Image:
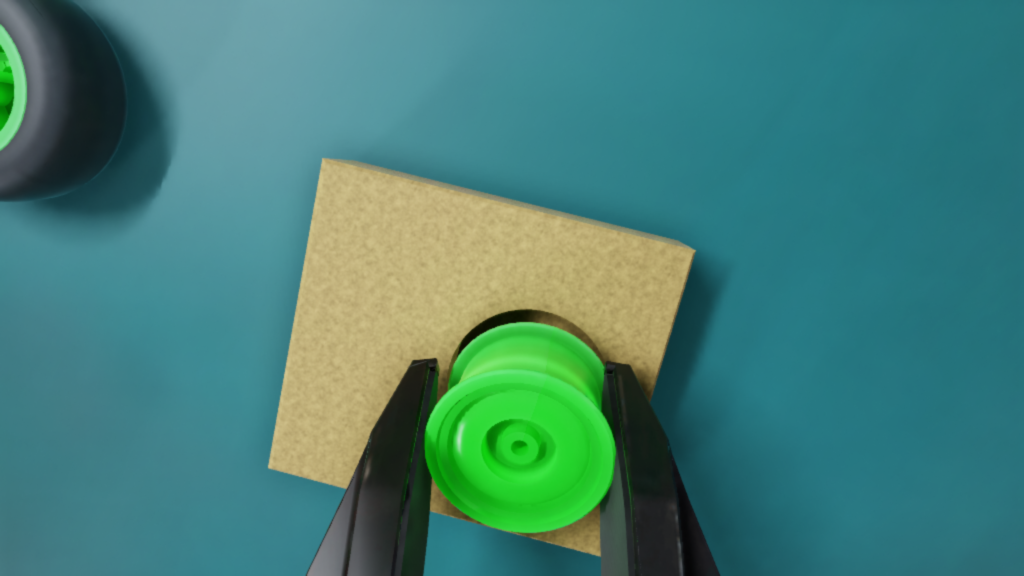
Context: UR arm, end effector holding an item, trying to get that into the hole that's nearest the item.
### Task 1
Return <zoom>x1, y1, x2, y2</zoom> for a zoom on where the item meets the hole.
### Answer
<zoom>390, 210, 670, 490</zoom>
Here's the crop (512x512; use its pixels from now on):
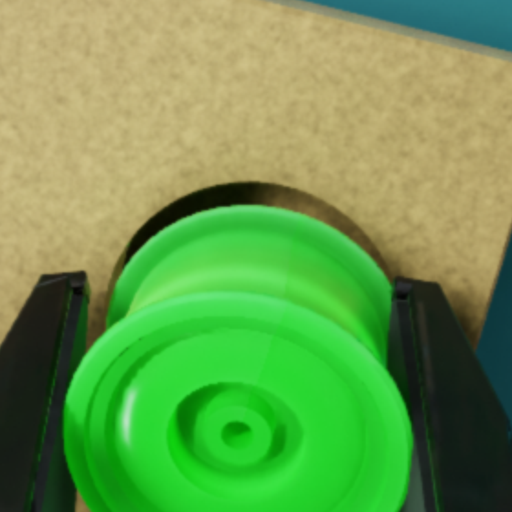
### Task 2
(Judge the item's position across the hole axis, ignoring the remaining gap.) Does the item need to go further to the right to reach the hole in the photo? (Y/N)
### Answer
N
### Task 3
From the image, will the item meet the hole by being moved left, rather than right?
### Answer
Yes
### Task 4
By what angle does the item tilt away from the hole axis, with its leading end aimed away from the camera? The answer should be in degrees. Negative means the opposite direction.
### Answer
-11
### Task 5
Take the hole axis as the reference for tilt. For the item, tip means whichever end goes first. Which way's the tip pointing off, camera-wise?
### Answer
Toward the camera.
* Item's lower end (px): (255, 341)
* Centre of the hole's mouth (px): (251, 327)
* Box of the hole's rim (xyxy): [104, 181, 401, 467]
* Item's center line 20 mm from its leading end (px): (234, 448)
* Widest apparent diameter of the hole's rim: 299 px
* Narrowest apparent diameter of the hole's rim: 283 px
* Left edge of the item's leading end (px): (108, 316)
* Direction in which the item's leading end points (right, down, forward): [0.13, -0.35, 0.93]
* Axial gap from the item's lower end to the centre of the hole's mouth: 3.6 mm
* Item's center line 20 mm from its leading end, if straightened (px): (244, 415)
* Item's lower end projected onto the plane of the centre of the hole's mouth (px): (257, 330)
